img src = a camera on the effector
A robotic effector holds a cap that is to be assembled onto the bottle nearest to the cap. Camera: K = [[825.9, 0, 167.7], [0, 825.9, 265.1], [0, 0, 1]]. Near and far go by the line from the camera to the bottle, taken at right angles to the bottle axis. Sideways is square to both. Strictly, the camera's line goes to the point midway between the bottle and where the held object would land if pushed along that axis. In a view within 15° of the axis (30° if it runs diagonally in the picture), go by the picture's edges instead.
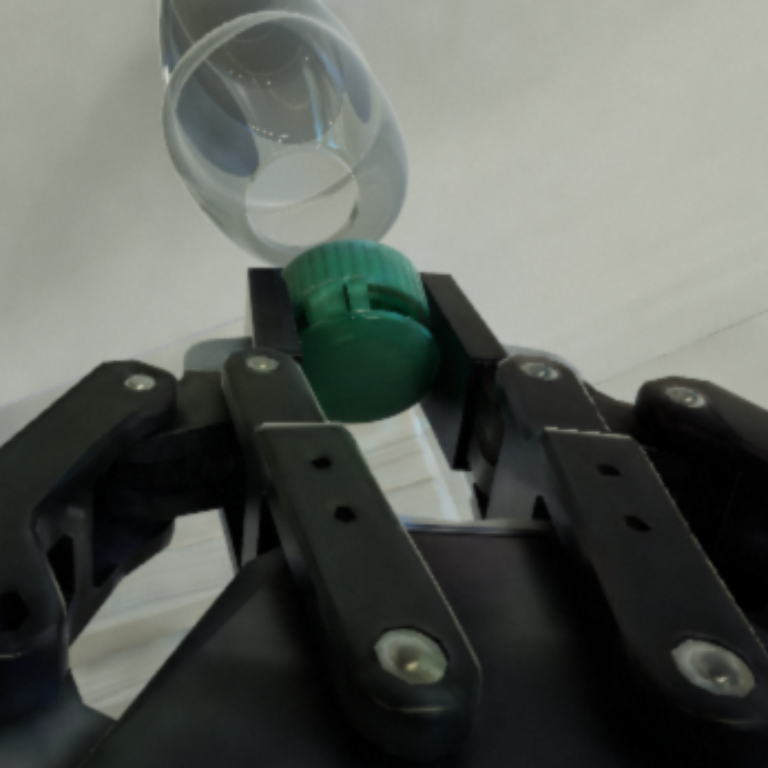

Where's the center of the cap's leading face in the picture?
[345, 297]

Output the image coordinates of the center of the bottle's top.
[300, 196]

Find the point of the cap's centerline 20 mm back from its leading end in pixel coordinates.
[359, 371]

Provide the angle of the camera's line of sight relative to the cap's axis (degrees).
42 degrees

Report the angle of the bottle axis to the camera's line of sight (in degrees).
25 degrees

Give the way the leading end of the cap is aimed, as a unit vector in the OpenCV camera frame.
[0.03, -0.63, 0.77]

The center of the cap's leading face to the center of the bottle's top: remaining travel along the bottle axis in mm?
18.9 mm

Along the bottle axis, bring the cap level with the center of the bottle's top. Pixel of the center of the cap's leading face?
[330, 253]

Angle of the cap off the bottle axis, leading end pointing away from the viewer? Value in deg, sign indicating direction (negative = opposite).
-10

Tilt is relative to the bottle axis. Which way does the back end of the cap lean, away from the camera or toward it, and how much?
Away from the camera, 10 degrees.

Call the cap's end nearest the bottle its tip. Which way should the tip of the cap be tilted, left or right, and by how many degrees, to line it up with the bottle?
Left, 4 degrees

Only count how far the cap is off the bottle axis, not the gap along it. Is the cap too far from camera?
Yes

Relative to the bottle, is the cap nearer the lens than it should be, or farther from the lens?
Farther
